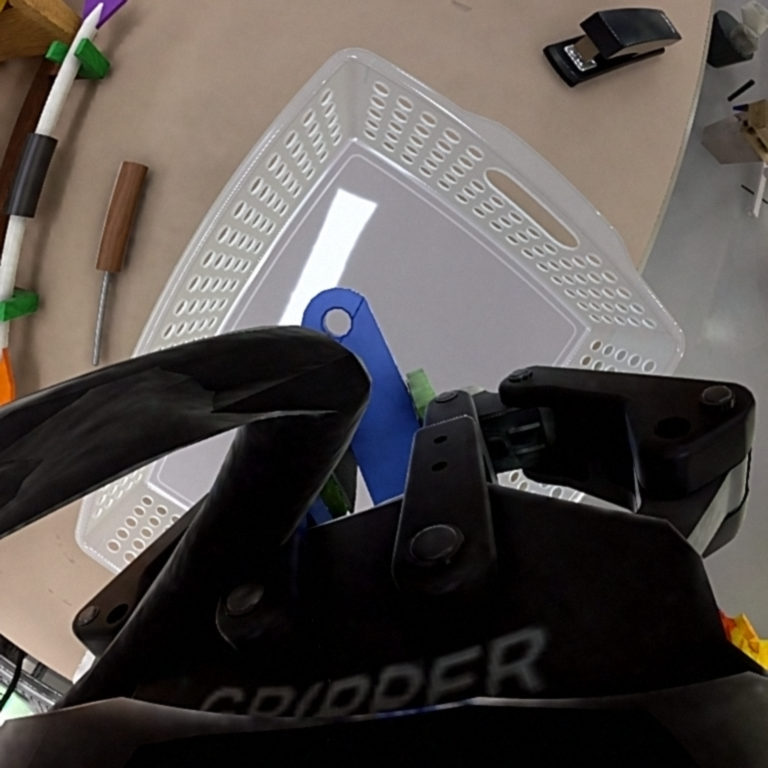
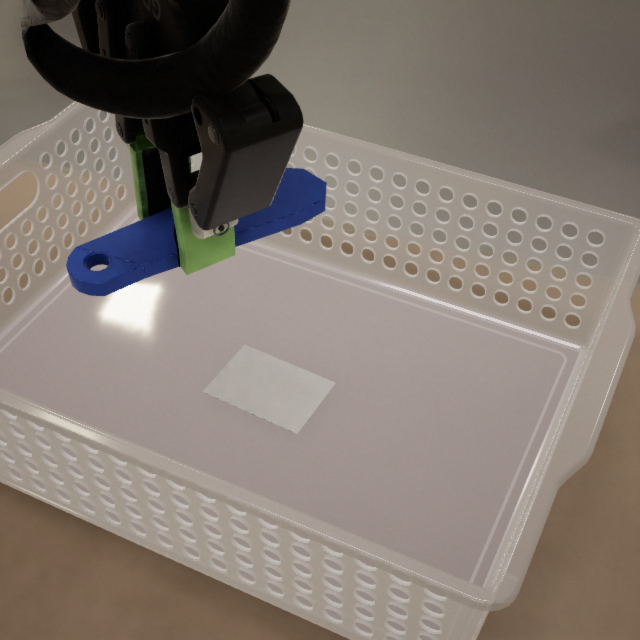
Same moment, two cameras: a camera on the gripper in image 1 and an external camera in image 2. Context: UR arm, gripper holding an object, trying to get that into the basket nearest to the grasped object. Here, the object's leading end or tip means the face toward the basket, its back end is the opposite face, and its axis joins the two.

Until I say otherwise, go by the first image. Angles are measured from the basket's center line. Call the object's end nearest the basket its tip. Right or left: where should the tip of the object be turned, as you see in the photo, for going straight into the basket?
left
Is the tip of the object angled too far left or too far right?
Too far right
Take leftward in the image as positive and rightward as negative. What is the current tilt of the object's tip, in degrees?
-4°
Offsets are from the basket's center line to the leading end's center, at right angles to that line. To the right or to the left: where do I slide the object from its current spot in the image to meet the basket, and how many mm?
To the left, 11 mm
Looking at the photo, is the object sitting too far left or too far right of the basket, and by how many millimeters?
Too far right, 11 mm
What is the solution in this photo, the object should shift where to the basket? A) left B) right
A
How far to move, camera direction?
19 mm away from the camera.
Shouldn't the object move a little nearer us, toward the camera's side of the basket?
No
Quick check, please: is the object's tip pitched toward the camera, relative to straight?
No
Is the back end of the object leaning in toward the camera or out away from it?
toward
